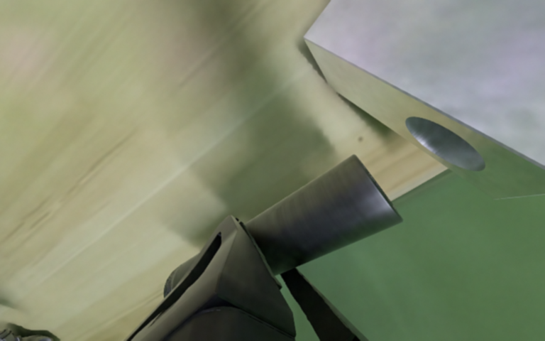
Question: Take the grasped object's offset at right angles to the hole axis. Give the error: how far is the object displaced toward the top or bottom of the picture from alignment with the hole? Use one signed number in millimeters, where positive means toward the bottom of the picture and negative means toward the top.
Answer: -2.3 mm

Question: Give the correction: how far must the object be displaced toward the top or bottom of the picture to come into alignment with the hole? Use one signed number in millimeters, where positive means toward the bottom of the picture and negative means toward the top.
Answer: +2.3 mm

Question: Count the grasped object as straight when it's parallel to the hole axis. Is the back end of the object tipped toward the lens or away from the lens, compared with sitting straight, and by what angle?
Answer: Away from the lens, 2°

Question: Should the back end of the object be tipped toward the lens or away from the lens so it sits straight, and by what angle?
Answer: Toward the lens, 2°

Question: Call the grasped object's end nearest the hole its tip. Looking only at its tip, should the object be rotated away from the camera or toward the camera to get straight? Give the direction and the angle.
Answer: Away from the camera, 2°

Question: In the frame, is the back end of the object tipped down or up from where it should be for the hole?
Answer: up

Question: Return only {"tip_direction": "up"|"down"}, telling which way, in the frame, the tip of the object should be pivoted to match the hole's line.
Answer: {"tip_direction": "up"}

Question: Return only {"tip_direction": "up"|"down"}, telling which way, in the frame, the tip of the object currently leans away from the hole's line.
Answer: {"tip_direction": "down"}

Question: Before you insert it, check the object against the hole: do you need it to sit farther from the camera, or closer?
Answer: Farther

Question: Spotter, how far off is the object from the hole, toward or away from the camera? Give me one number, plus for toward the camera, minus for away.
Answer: +13.6 mm
